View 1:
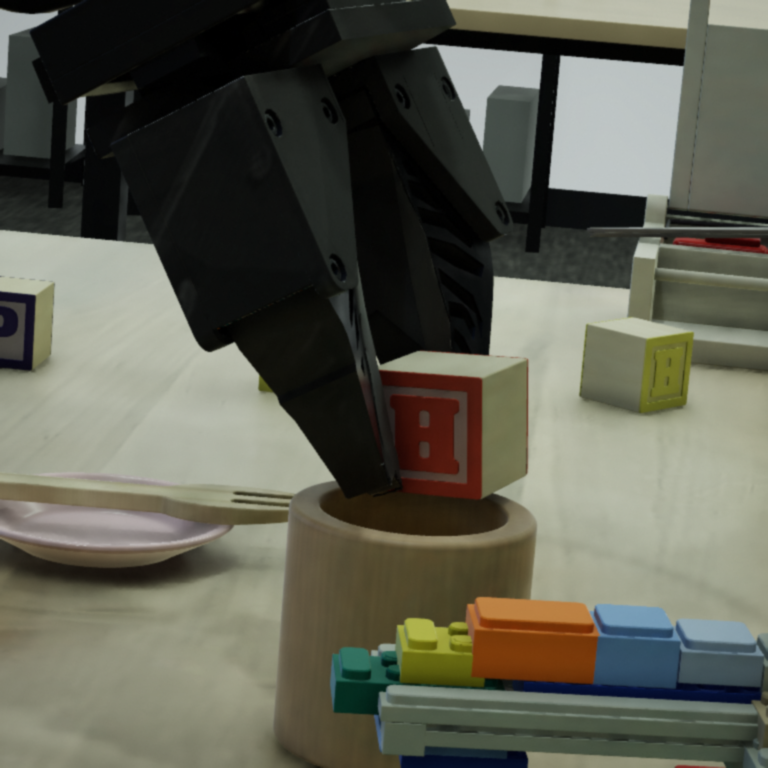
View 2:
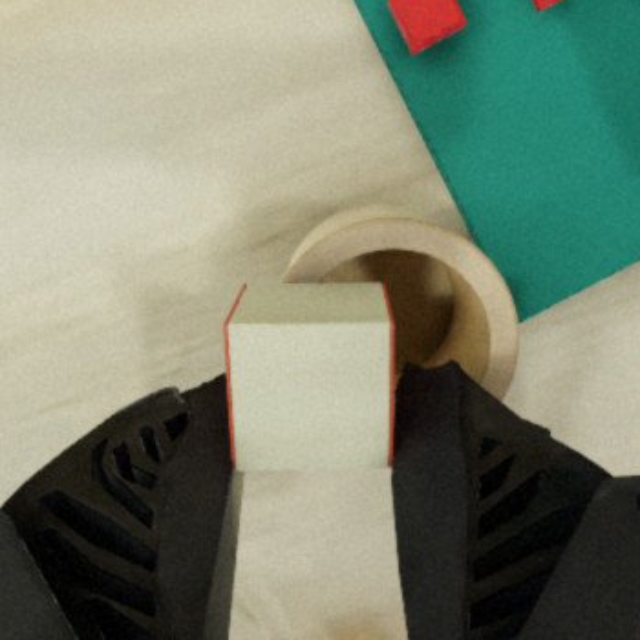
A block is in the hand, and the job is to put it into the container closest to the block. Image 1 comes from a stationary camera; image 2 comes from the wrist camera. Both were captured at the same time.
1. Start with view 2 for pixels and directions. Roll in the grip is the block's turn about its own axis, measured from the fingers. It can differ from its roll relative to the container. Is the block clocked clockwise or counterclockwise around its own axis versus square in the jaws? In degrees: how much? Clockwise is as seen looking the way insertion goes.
1° clockwise

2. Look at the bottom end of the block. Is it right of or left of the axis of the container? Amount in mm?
17.5 mm left

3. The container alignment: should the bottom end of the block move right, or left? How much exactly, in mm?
17.5 mm right

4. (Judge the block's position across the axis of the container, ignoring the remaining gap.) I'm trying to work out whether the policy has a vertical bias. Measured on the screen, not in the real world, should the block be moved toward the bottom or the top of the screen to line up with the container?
Bottom

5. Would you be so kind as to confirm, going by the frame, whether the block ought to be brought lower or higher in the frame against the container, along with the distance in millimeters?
Lower, 1.2 mm

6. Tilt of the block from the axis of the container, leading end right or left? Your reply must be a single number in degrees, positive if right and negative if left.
0

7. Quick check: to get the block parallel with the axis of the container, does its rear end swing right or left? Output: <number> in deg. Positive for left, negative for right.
0

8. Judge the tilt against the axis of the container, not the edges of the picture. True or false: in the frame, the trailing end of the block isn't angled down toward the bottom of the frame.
False
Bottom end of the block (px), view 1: (448, 482)
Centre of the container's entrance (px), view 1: (413, 508)
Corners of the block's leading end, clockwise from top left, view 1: (367, 489), (418, 465), (527, 475), (480, 500)
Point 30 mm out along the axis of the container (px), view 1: (424, 384)
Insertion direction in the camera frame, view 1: [-0.08, 0.97, 0.22]
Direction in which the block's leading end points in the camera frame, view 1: [0.00, 0.98, 0.18]
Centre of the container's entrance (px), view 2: (393, 346)
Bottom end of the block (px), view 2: (315, 345)
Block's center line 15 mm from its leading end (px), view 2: (313, 371)
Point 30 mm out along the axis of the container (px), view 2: (406, 387)
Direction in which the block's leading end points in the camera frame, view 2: [-0.04, -0.29, 0.96]
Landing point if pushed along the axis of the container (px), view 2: (316, 342)
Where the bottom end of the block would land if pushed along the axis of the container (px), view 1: (447, 494)
